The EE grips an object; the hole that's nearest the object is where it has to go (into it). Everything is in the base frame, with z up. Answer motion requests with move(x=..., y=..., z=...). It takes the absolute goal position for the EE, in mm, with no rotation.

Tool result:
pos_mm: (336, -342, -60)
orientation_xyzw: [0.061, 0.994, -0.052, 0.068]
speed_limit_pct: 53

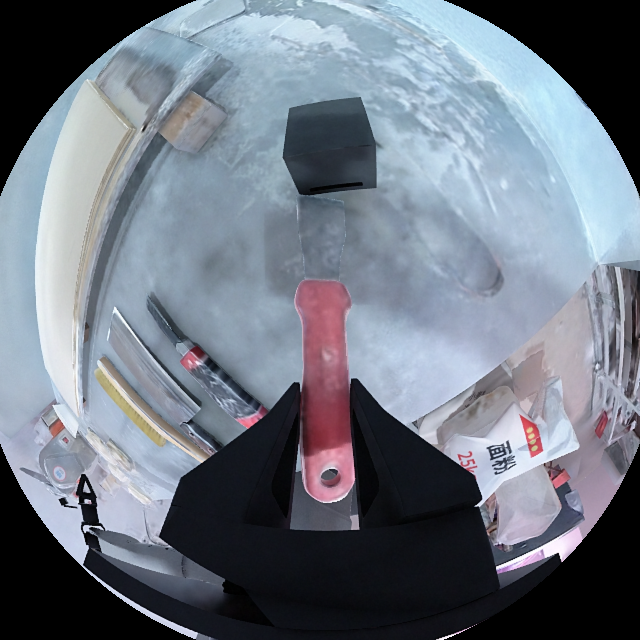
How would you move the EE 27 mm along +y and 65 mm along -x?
move(x=271, y=-315, z=-60)
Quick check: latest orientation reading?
[0.061, 0.994, -0.052, 0.068]
